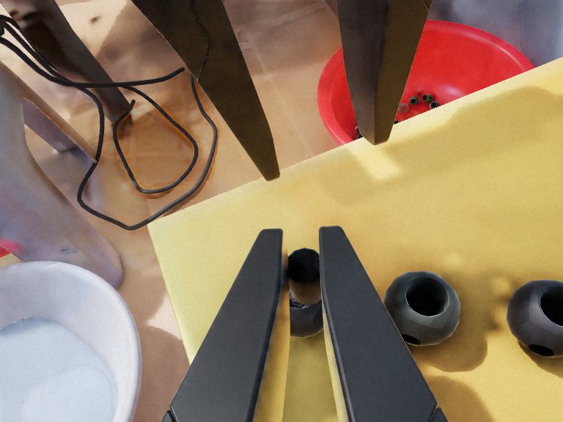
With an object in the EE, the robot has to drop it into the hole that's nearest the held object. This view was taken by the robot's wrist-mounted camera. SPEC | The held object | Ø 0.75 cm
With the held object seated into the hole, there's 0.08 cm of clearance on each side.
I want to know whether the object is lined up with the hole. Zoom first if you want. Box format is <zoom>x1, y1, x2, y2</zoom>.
<zoom>220, 260, 350, 390</zoom>
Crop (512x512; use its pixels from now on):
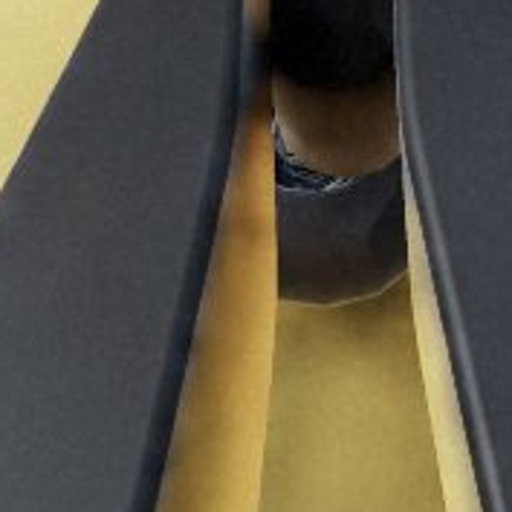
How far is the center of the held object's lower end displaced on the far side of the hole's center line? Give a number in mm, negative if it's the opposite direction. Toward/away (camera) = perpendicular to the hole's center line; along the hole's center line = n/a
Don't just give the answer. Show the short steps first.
Leading end at (347, 113), hole at (309, 115)
Gap along the axis ≈ 8.2 mm
Pushed straight in, it lands at (353, 167)
Its miss has a component of 56.6 px nearer to the camera
Scale that way ≈ 16.01 px/mm
Offset = 56.6 / 16.01 = 3.5 mm
=> -3.5
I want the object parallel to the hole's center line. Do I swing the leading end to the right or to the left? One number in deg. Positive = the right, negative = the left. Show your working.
Leading end at (347, 113)
10 mm back along its center line: (336, 39)
If it were straight, that would be at (339, 37)
The difference has a component of 2.6 px to the left
At about 20.03 px/mm, that's 2.6 / 20.03 = 0.1 mm
Its upper end leans asin(0.1 / 10) = 1° that way, so its leading end points to the right
=> -1
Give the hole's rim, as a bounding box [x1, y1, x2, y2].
[233, 45, 384, 189]
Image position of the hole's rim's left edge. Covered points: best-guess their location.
(233, 125)
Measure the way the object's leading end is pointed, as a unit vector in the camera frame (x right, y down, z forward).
[0.10, 0.52, 0.85]
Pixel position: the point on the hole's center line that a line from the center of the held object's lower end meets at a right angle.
(300, 60)
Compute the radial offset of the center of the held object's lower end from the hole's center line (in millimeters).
4.1
